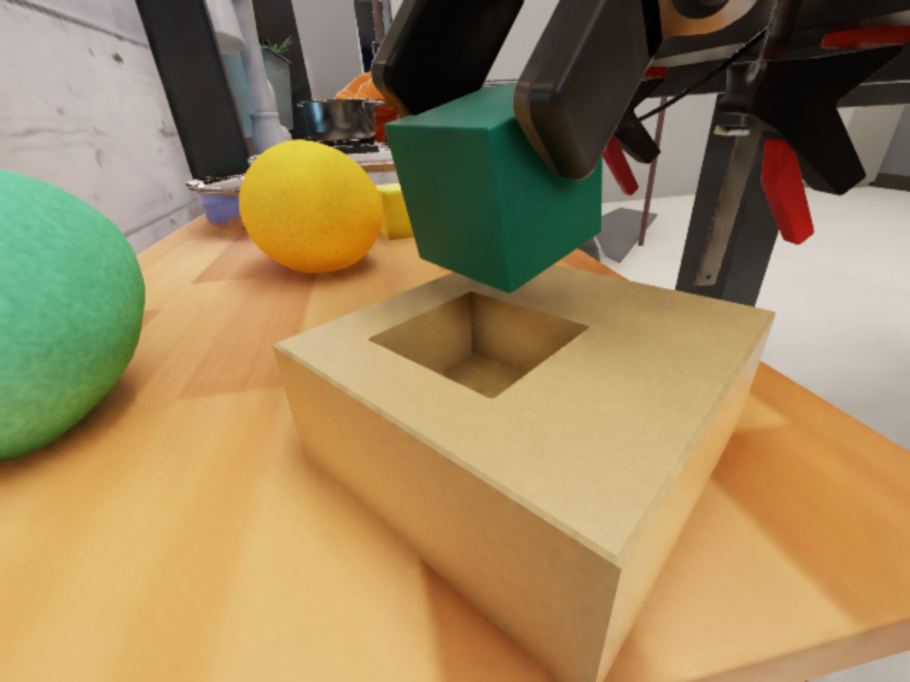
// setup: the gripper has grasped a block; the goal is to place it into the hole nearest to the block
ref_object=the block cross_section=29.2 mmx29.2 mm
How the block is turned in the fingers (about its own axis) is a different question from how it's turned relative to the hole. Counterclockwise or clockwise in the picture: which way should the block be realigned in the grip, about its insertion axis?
counterclockwise
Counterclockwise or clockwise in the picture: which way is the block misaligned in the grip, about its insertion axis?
clockwise
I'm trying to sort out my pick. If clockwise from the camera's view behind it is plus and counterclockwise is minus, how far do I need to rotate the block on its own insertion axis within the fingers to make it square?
-6°
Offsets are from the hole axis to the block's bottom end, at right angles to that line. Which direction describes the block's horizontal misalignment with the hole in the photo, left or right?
Right
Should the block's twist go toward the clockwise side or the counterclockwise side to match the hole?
counterclockwise
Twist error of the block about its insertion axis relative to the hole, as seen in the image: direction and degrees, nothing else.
clockwise 8°
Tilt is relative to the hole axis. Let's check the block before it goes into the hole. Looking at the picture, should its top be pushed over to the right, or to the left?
Right
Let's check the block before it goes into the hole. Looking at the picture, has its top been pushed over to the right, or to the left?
Left
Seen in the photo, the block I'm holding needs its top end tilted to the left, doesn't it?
No
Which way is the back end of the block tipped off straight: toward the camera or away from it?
The back end is tipped toward the camera.
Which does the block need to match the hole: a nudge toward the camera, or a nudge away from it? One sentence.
It needs a nudge toward the camera.
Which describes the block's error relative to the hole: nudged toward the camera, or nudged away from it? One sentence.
It's nudged away from the camera.
